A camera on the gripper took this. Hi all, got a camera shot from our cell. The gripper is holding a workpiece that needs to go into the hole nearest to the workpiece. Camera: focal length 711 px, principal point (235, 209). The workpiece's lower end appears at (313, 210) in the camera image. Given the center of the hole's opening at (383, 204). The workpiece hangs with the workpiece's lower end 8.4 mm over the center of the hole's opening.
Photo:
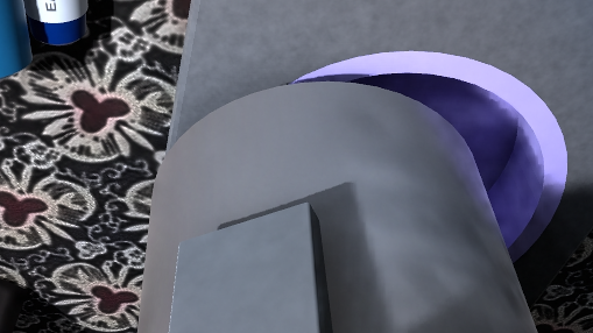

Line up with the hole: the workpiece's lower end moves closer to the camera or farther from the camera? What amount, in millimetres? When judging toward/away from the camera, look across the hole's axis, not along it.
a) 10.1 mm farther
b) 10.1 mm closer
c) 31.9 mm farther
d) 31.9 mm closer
a

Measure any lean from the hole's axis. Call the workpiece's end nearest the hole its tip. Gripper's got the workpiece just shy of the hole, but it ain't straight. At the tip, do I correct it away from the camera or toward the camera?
Away

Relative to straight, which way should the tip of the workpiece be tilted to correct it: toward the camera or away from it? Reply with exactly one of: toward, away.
away
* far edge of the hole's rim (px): (394, 301)
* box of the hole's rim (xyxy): [230, 73, 543, 301]
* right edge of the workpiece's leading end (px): (480, 184)
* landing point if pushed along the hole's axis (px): (311, 187)
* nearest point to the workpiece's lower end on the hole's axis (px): (388, 227)
